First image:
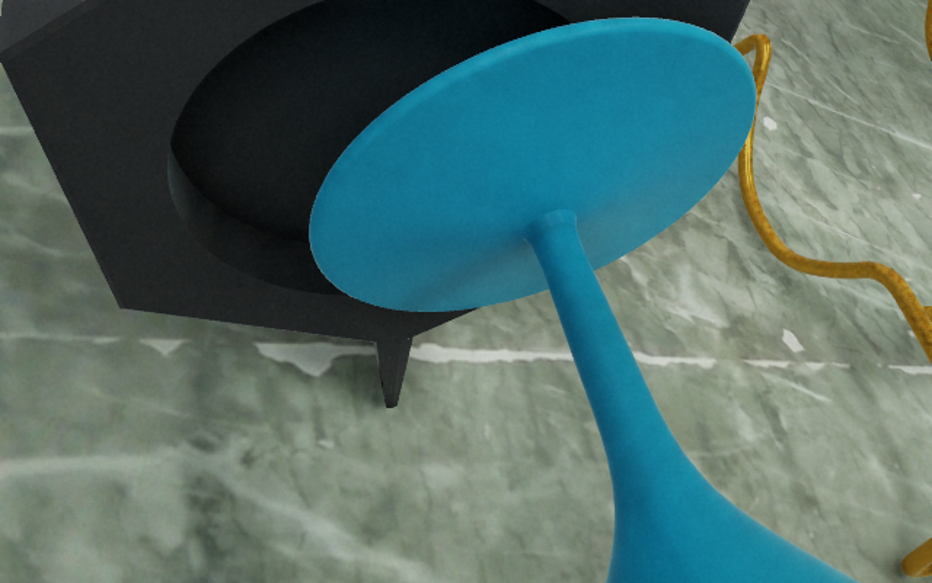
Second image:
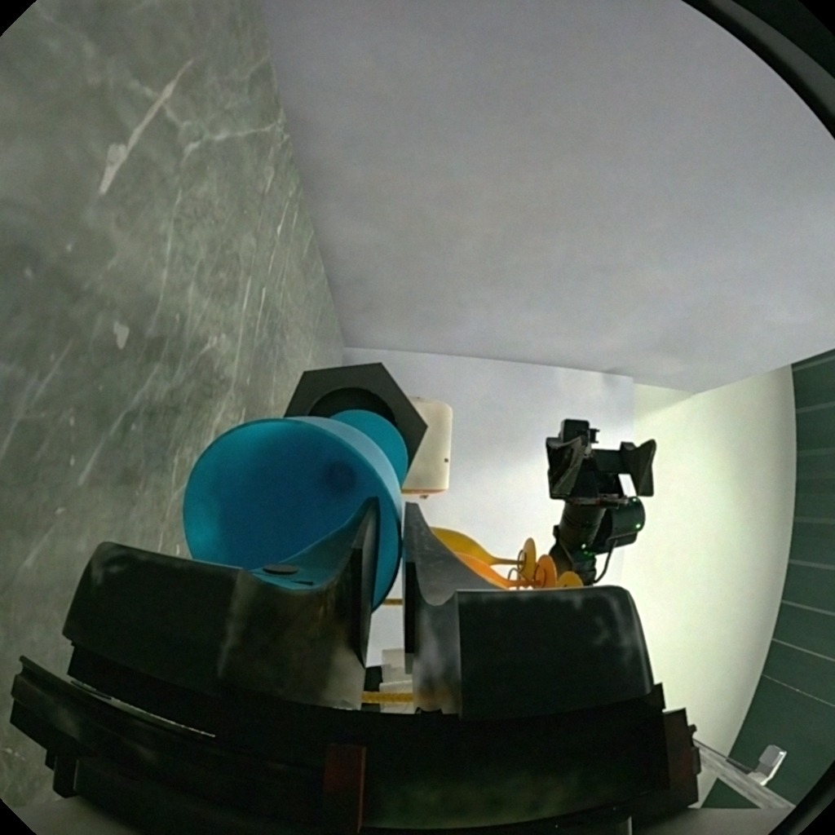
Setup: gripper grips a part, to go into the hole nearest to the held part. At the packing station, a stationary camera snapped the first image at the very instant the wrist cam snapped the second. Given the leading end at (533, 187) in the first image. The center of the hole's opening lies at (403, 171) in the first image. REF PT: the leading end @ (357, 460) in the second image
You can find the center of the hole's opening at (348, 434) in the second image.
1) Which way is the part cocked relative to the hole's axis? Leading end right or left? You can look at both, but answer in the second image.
Right
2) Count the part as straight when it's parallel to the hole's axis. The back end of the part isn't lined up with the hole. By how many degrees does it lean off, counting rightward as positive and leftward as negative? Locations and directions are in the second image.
-5°
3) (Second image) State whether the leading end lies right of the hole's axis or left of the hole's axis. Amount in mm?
Right, 7.6 mm
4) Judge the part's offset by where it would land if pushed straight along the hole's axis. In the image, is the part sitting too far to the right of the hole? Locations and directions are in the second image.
Yes
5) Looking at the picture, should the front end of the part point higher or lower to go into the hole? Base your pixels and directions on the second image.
lower
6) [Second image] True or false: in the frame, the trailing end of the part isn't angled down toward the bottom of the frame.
False
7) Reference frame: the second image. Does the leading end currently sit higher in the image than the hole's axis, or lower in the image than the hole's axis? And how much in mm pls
Lower, 19.1 mm
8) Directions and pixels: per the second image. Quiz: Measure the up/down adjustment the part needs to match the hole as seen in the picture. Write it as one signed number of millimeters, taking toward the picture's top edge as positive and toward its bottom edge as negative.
+19.1 mm
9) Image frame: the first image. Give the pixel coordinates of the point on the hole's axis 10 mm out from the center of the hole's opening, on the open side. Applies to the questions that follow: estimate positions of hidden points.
(414, 216)
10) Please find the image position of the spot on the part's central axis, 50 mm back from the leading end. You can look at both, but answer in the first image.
(649, 472)
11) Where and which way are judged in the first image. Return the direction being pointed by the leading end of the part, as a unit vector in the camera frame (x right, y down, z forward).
[-0.30, -0.86, 0.41]
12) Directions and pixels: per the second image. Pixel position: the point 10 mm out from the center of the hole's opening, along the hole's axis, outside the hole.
(347, 435)
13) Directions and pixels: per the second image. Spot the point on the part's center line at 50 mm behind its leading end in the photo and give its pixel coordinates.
(344, 473)
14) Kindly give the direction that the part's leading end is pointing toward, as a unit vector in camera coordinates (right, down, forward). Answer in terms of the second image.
[0.01, -0.06, 1.00]
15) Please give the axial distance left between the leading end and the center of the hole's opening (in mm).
11.3 mm
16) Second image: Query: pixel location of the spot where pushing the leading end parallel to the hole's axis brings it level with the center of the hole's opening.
(358, 459)
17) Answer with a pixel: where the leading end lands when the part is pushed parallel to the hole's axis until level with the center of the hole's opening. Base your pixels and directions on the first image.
(516, 138)
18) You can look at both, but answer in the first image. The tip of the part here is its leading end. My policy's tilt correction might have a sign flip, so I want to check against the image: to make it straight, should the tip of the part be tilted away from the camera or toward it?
The tip should be tilted away from the camera.
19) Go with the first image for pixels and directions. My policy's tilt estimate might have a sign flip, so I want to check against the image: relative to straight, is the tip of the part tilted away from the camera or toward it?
The tip is tilted toward the camera.
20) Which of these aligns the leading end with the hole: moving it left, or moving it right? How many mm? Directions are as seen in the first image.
Left, 20.6 mm
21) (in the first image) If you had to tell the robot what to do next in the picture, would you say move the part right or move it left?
I'd say move it left.
